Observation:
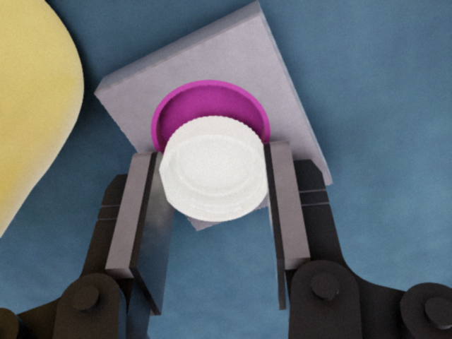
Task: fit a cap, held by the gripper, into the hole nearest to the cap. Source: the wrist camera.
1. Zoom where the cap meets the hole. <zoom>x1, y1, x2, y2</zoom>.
<zoom>80, 60, 310, 290</zoom>
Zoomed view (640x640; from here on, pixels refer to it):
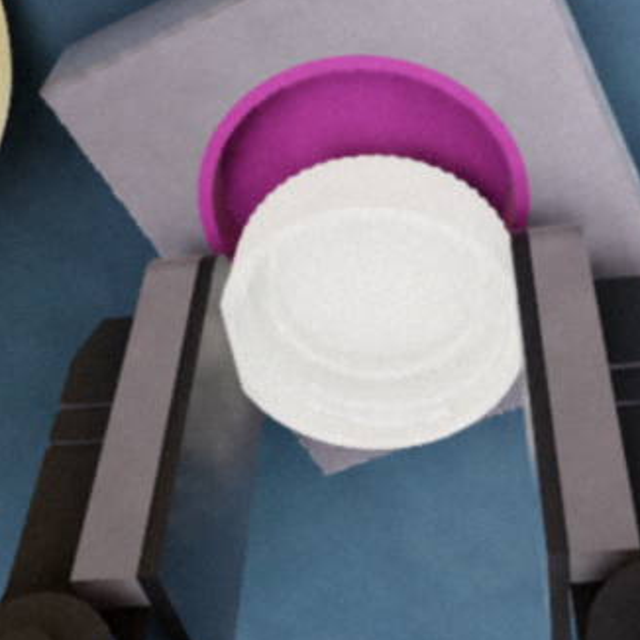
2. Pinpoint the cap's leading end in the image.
(377,273)
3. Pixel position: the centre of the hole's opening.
(363,209)
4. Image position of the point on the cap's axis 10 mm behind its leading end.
(373,333)
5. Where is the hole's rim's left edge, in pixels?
(212,200)
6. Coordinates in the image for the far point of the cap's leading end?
(371,378)
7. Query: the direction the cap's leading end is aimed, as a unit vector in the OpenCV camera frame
[0.02, -0.60, 0.80]
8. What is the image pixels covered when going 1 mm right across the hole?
9.9
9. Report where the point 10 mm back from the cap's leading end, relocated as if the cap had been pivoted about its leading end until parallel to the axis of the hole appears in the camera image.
(374,332)
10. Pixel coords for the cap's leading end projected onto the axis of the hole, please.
(363,218)
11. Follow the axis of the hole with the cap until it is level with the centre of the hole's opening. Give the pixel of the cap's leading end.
(377,262)
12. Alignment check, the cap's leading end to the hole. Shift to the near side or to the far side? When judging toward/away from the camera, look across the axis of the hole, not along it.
near side
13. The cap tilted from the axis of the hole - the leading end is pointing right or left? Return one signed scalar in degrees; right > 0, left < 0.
1
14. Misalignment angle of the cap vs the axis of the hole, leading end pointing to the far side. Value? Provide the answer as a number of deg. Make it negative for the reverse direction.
0
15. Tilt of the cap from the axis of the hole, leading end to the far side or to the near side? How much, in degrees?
0 deg
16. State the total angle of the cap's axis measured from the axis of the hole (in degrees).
1
